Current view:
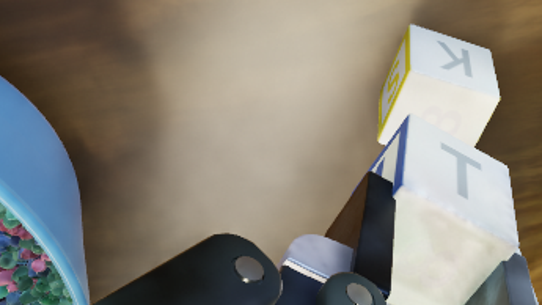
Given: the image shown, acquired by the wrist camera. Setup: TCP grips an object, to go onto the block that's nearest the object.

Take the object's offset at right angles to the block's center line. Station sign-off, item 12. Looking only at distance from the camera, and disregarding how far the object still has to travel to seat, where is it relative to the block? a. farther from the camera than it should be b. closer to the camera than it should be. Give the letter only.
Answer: b
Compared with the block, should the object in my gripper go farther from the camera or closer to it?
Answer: It should go farther from the camera.
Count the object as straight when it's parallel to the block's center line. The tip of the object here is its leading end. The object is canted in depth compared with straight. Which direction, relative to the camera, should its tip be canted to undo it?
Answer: Toward the camera
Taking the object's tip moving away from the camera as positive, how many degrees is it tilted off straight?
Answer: 7°
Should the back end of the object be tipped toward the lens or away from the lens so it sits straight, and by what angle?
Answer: Away from the lens, 7°
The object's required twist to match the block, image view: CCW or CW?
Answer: CCW
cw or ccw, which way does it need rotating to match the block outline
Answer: ccw
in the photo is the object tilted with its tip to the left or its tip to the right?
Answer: right
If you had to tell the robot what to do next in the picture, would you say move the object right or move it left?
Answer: I'd say move it right.
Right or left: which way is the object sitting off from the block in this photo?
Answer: left
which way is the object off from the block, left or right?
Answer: left
